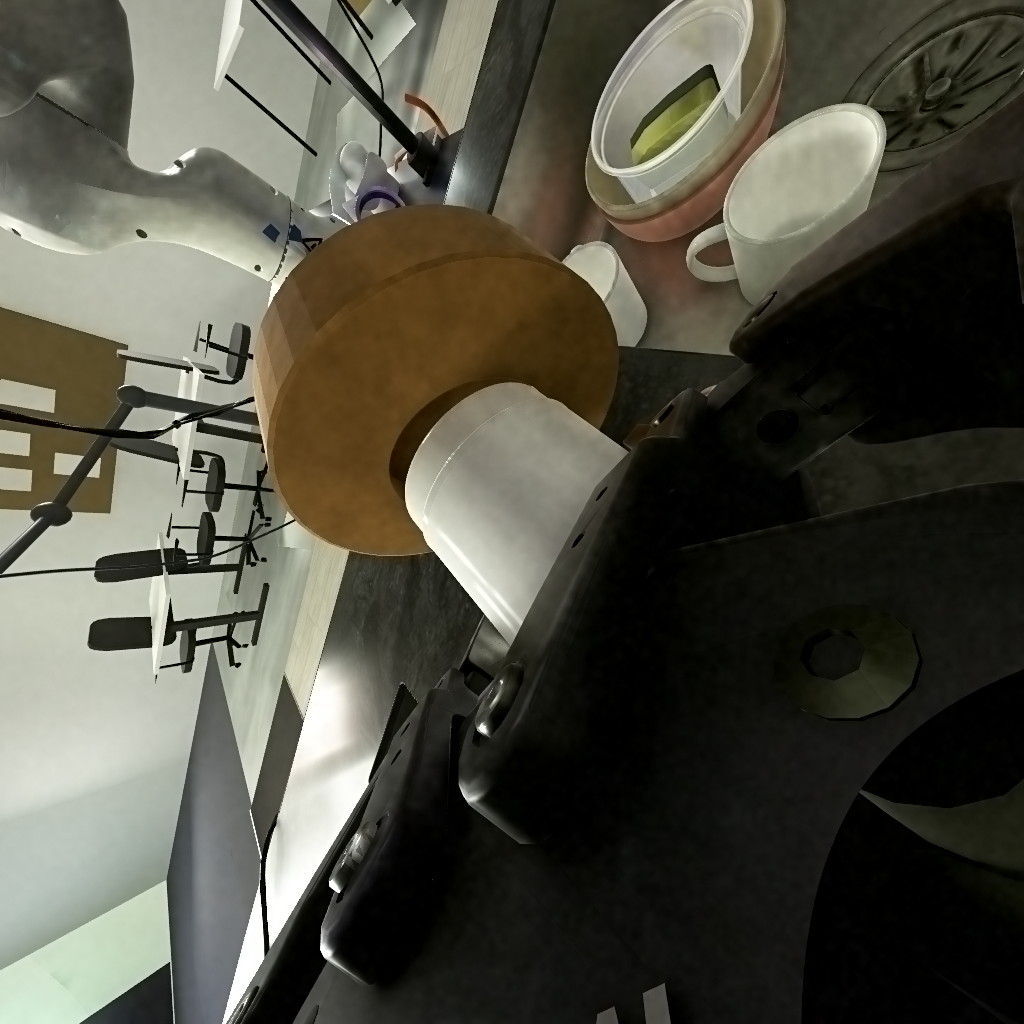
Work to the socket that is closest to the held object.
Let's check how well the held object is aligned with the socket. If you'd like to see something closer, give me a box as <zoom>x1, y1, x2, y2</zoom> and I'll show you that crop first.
<zoom>330, 280, 630, 580</zoom>
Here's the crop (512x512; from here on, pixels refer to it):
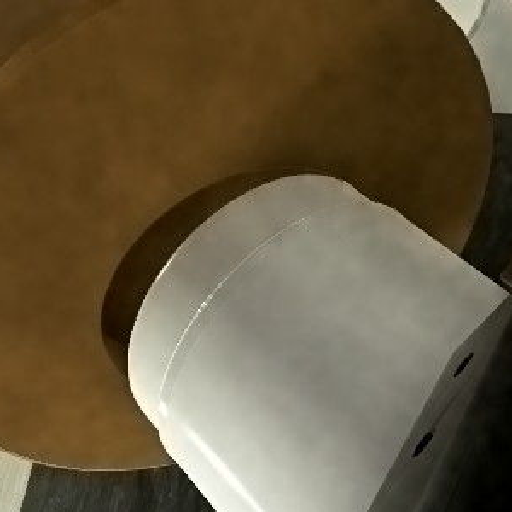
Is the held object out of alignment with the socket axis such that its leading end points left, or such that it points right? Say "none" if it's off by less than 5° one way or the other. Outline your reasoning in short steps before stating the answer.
Leading end at x=256, y=310
30 mm back along its center line: x=344, y=393
If it were straight, that would be at x=319, y=409
The difference has a component of 29.9 px right
At about 4.83 px/mm, that's 29.9 / 4.83 = 6.2 mm
Its back end leans asin(6.2 / 30) = 12° that way, so its leading end points left
So: Left
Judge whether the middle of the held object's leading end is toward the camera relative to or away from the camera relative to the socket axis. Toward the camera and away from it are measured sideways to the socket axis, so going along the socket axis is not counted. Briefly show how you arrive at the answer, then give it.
Leading end at x=256, y=310, socket at x=249, y=299
Gap along the axis ≈ 6.7 mm
Pushed straight in, it lands at x=244, y=290
Its miss has a component of 10.4 px toward the camera
Scale that way ≈ 2.7 px/mm
Offset = 10.4 / 2.7 = 3.9 mm
So: Toward
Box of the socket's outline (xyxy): [100, 165, 374, 395]
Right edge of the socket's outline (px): x=372, y=221
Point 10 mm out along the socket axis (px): x=267, y=328
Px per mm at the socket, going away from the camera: 2.6
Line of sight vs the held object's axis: 56°
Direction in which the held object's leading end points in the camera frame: [-0.65, -0.64, 0.40]
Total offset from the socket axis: 3.9 mm
